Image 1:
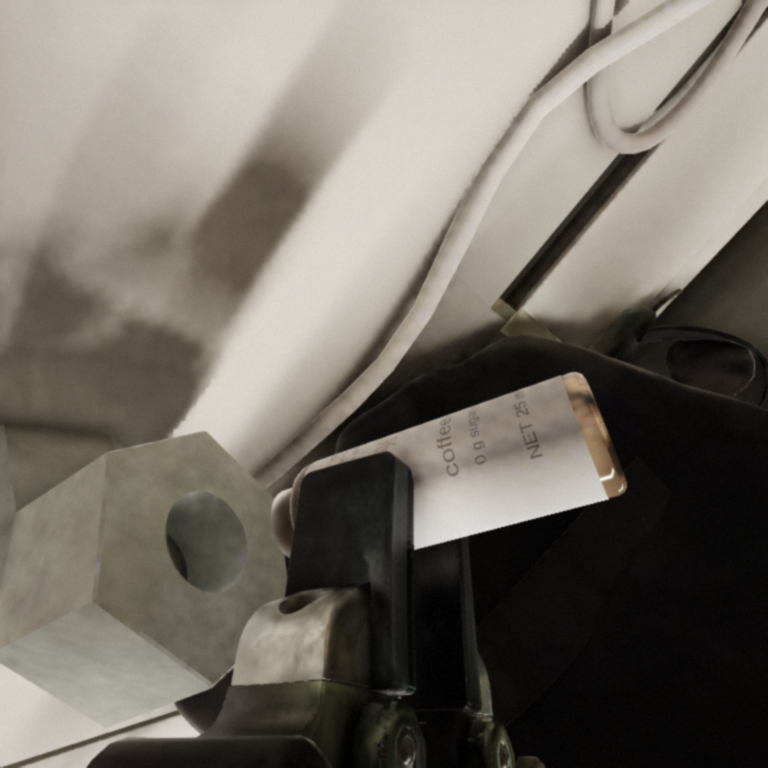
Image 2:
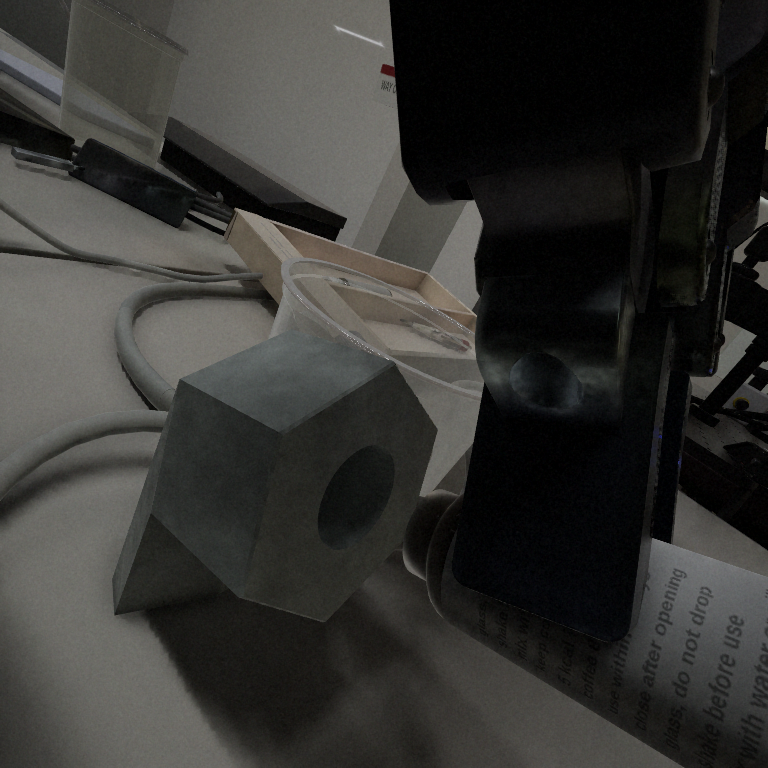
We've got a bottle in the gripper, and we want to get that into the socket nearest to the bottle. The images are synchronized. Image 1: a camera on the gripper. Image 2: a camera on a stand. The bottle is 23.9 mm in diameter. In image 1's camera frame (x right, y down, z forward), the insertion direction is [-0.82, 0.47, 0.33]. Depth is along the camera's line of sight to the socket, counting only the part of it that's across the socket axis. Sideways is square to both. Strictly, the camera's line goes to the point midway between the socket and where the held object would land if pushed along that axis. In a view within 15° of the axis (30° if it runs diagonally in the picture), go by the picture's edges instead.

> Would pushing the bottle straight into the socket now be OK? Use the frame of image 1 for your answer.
No. Swing the bottle's back end 7.8° up in the image, pivoting on its leading end. Move the bottle 5.6 mm up in the image and 2.8 mm toward the camera. Then push it straight in.
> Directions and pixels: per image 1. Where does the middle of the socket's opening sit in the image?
[209, 539]
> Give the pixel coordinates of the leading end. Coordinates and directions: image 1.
[293, 524]
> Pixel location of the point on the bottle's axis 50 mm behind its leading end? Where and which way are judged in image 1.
[501, 461]
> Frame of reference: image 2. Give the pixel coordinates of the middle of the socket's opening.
[359, 497]
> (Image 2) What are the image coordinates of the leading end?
[430, 531]
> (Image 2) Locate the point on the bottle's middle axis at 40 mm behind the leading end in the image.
[684, 649]
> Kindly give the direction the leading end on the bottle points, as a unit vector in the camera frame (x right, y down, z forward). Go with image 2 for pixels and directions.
[-0.73, -0.16, 0.66]
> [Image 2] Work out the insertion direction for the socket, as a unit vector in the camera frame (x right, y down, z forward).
[-0.76, -0.27, 0.59]
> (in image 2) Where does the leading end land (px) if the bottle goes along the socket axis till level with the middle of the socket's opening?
[348, 484]
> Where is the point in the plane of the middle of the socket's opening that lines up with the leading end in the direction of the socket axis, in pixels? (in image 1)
[226, 557]
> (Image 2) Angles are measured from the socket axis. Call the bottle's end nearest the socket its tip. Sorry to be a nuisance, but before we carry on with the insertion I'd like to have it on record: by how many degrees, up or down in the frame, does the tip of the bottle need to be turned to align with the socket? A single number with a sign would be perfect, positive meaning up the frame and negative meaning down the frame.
+3.8°
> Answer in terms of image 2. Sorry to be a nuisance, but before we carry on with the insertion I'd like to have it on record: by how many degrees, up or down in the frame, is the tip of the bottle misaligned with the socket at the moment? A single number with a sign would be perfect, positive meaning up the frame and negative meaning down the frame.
-3.8°
